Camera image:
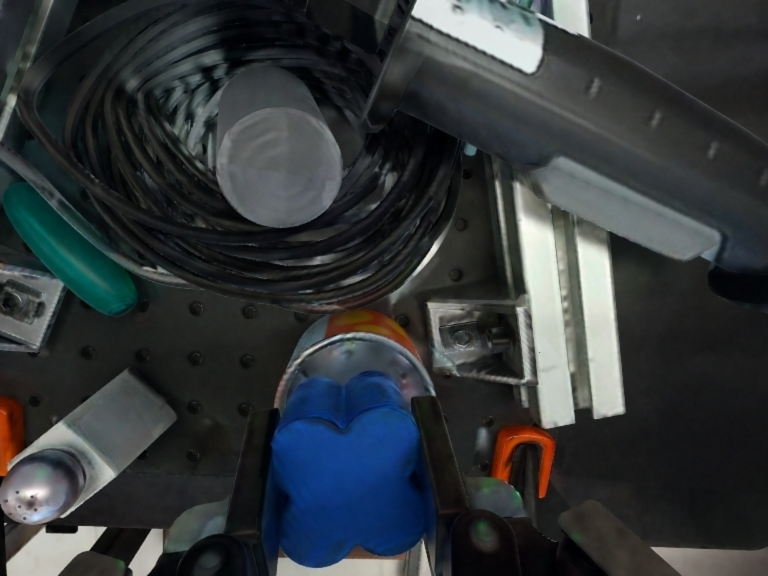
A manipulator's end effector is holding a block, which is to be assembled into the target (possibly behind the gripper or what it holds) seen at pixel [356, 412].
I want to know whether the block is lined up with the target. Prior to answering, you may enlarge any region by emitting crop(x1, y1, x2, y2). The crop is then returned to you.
crop(190, 110, 570, 490)
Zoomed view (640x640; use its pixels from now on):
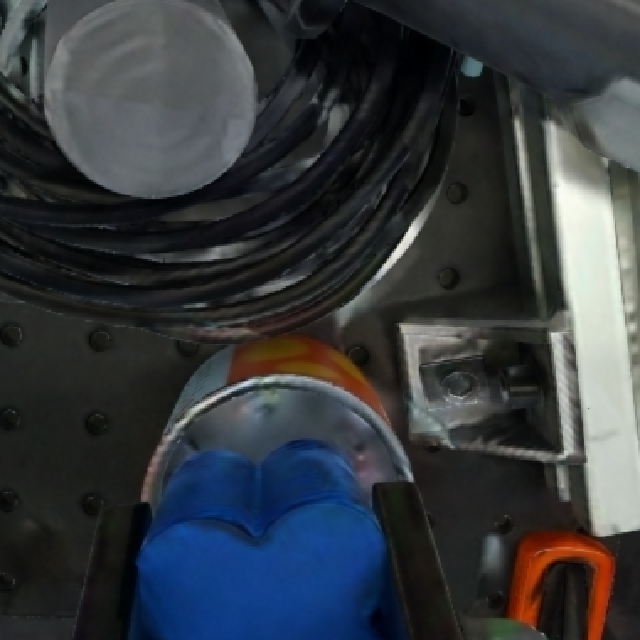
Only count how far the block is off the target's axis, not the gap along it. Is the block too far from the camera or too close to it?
Too close to the camera, by 9 mm.
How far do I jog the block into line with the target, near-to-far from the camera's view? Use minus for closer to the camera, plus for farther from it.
+9 mm
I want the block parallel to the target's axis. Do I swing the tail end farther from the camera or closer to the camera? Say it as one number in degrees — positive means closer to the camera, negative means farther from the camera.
-6
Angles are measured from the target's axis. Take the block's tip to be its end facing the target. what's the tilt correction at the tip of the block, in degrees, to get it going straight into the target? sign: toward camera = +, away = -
+6°
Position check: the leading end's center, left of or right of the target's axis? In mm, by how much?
Left, 3 mm
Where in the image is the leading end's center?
[267, 538]
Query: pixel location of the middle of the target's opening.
[280, 509]
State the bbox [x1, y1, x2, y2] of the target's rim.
[156, 390, 400, 622]
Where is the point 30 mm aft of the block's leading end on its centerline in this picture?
[268, 606]
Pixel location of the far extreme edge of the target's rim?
[283, 622]
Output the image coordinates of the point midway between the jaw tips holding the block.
[264, 532]
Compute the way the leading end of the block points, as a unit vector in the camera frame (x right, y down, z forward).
[-0.08, -0.05, 1.00]
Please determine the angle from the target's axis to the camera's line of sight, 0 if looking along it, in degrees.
23 degrees
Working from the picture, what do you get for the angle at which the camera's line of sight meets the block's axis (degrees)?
19 degrees
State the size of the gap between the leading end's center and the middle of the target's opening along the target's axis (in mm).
34 mm
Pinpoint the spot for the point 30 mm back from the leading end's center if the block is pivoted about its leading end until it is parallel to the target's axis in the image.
[267, 626]
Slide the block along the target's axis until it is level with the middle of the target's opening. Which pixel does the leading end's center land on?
[266, 474]
